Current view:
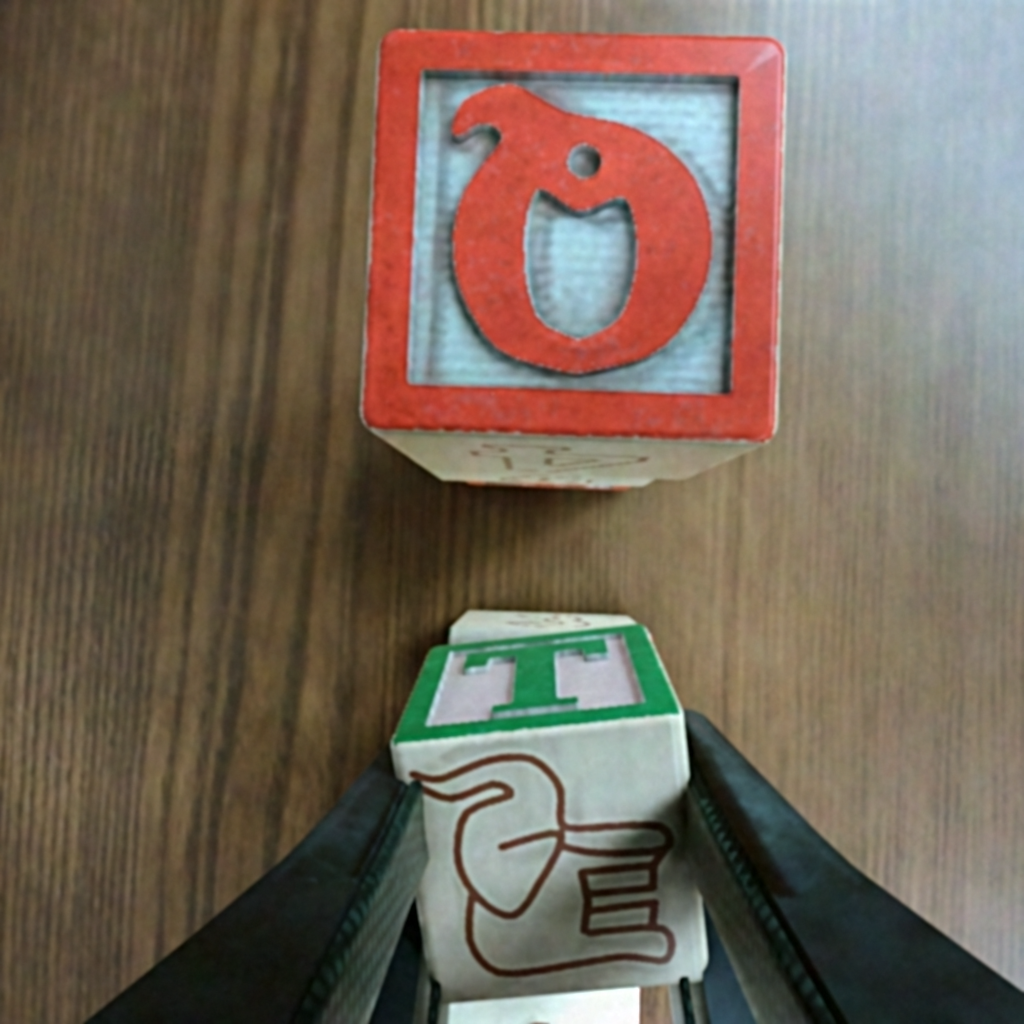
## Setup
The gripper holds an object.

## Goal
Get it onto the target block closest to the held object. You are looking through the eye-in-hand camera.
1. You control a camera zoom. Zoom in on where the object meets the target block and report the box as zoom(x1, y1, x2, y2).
zoom(310, 550, 680, 920)
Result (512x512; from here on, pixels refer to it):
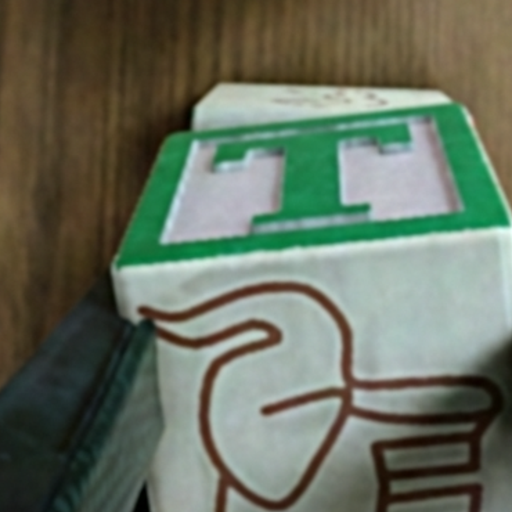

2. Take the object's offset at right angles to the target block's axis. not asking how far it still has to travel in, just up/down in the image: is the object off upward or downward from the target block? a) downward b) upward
b

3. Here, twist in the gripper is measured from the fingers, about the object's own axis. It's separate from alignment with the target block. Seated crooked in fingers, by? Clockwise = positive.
-6°

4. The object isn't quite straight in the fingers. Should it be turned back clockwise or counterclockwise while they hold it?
It should be turned back clockwise, 6 degrees.

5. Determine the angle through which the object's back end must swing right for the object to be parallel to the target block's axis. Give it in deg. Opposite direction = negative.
0

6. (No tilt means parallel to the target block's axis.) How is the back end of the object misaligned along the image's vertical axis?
Tilted down

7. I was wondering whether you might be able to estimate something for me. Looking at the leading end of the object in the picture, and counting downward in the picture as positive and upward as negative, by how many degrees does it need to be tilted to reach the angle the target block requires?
+11°

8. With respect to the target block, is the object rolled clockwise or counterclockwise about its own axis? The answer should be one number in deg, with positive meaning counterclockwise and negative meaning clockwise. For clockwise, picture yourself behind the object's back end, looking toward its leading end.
+9

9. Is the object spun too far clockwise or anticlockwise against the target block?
anticlockwise

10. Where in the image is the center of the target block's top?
(328, 253)

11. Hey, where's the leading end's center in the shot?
(331, 258)

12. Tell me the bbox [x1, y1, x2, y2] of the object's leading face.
[164, 98, 492, 408]

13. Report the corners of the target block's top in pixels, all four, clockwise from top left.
(190, 106), (476, 116), (469, 403), (180, 390)

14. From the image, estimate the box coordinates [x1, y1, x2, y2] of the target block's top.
[180, 106, 476, 403]

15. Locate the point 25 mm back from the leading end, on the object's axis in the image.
(334, 400)

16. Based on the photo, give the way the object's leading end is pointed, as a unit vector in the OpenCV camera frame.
[0.03, -0.16, 0.99]

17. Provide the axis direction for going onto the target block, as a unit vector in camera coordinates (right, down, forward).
[0.03, 0.04, 1.00]

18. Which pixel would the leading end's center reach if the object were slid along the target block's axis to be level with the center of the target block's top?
(330, 245)

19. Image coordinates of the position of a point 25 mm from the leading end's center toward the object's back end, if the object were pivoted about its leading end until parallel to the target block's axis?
(336, 337)

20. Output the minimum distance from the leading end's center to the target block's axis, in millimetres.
0.9 mm
